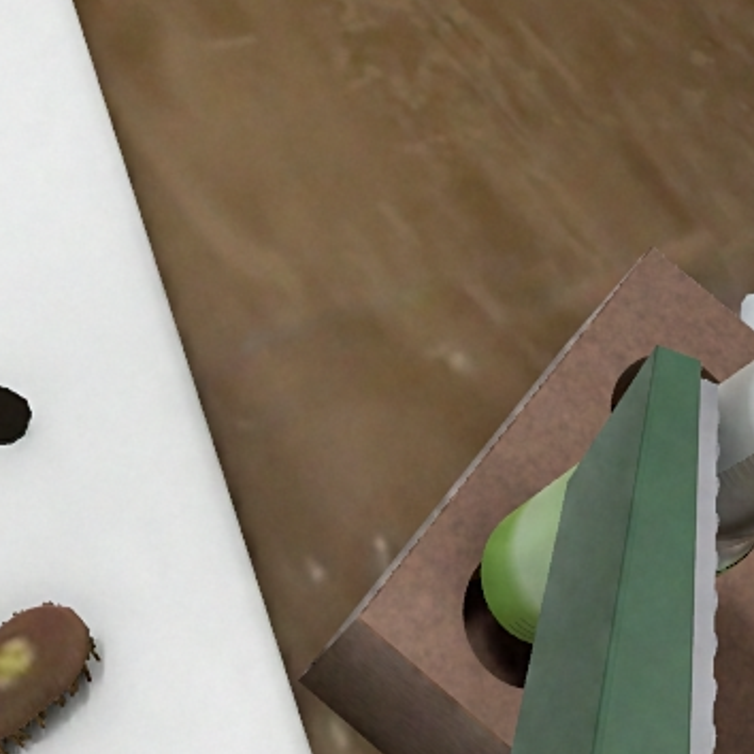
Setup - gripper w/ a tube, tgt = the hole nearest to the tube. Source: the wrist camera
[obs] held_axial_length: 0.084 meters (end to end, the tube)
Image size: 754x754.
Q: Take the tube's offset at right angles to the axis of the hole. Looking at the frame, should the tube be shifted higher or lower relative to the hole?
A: Lower
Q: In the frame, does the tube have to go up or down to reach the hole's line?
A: It has to go down in the frame.
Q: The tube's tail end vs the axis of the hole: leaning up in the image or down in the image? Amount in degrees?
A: down, 4°
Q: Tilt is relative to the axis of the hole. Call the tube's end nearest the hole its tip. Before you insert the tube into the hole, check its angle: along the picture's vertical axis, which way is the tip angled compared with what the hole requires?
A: Up
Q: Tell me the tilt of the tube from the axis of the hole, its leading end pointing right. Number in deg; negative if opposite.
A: +1
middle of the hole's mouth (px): [535, 612]
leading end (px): [543, 575]
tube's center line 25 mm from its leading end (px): [601, 540]
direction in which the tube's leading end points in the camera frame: [-0.33, 0.44, 0.83]
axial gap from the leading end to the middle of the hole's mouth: 0.0034 m
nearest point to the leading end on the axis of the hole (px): [543, 607]
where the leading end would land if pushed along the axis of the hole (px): [536, 581]
